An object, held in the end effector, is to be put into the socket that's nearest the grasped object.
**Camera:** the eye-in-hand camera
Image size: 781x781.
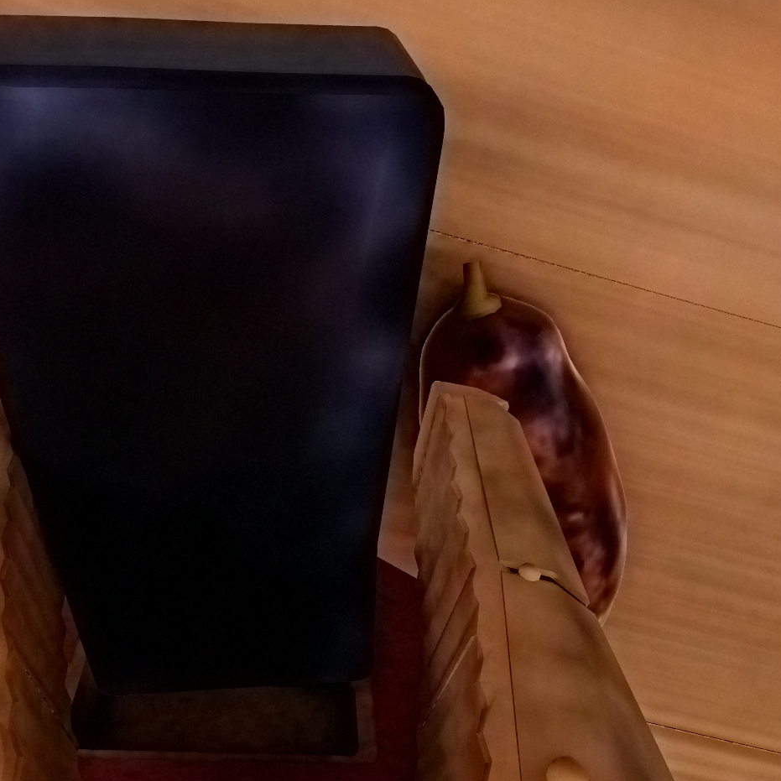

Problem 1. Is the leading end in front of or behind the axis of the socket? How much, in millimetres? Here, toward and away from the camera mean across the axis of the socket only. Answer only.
behind, 6 mm

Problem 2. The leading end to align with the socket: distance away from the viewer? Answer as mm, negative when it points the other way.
-6

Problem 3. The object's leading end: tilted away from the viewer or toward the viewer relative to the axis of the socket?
away

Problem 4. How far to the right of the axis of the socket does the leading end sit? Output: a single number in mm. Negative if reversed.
5

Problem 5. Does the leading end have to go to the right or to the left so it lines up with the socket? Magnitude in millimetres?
left, 5 mm

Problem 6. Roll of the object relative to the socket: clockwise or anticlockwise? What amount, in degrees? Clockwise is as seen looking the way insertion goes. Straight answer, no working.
anticlockwise, 6°

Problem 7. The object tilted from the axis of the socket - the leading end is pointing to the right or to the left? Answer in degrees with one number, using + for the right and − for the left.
0

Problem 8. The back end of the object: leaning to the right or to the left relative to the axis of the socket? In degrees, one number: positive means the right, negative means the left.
0
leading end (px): [235, 631]
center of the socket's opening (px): [215, 685]
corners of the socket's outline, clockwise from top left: [96, 626], [351, 630], [359, 755], [57, 748]
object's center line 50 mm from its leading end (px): [223, 475]
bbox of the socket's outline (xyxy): [57, 626, 359, 755]
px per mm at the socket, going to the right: 4.5
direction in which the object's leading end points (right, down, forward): [0.02, 0.77, 0.63]
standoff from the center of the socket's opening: 10 mm
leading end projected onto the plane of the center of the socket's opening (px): [237, 661]
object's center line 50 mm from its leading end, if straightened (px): [223, 447]
